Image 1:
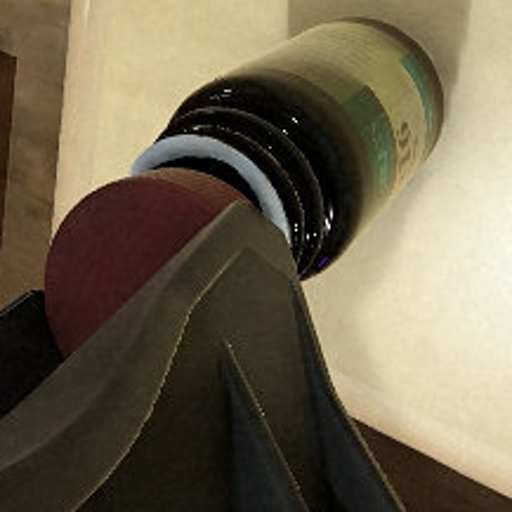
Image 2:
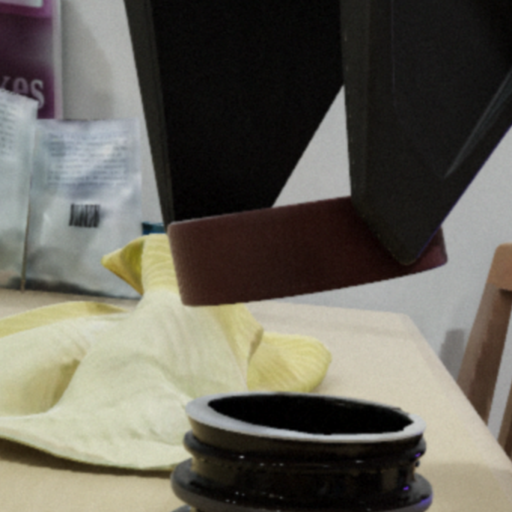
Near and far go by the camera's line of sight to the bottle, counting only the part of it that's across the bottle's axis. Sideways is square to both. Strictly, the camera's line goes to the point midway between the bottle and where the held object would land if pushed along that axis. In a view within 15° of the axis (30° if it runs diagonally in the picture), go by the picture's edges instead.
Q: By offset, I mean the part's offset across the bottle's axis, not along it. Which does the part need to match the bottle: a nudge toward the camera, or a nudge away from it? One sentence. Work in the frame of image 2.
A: It needs a nudge toward the camera.
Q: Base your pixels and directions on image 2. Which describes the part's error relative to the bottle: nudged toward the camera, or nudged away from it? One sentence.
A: It's nudged away from the camera.
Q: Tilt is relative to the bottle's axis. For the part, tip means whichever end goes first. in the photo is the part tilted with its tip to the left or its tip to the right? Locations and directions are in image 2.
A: right
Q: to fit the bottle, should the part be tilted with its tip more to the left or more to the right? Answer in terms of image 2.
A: left
